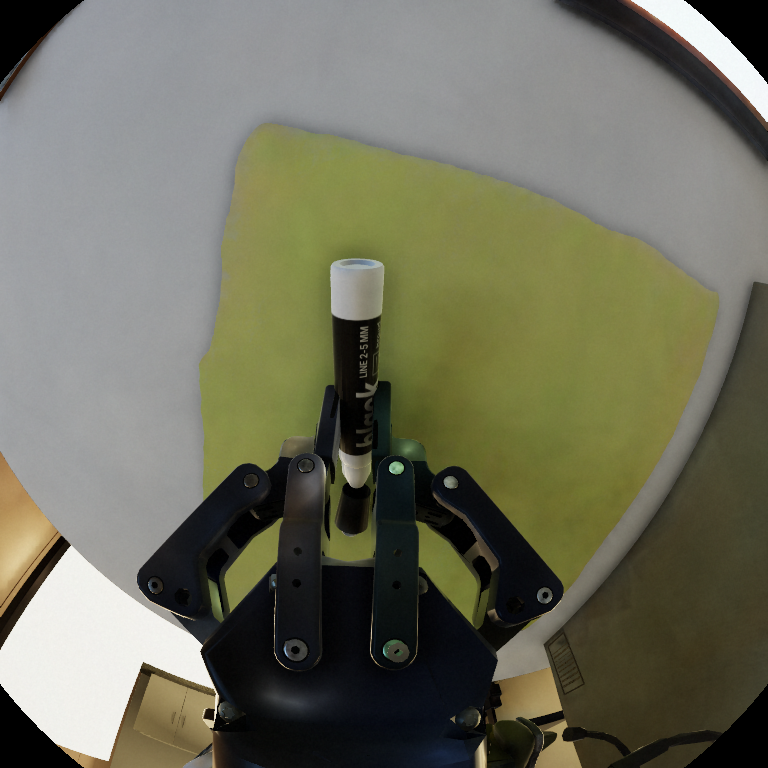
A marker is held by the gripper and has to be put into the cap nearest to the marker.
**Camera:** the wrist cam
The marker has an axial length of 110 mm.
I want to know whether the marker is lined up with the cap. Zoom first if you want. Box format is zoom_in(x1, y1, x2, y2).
zoom_in(300, 390, 420, 510)
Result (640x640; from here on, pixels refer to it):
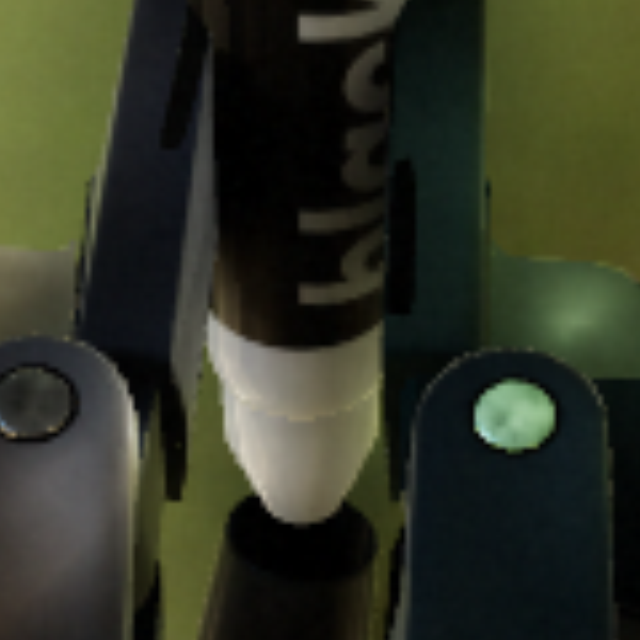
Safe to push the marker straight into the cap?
Not yet. Tilt the marker's tail end 6 degrees right and 14 degrees to the far side, pivoting on its leading end. Shift the marker 0.6 mm right and 3.0 mm to the near side. Then slide it straight in.
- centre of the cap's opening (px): [301, 535]
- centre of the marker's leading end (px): [302, 492]
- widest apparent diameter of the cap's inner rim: 151 px
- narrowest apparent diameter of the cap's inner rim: 91 px
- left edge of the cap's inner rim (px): [226, 522]
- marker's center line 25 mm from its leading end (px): [300, 309]
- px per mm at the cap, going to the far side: 6.2
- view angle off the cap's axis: 52 degrees
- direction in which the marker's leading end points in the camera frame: [-0.05, 0.84, 0.54]
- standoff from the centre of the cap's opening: 3.0 mm
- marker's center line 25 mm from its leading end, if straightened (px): [338, 274]
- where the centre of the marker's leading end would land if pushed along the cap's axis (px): [298, 516]
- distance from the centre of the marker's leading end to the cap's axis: 3.1 mm
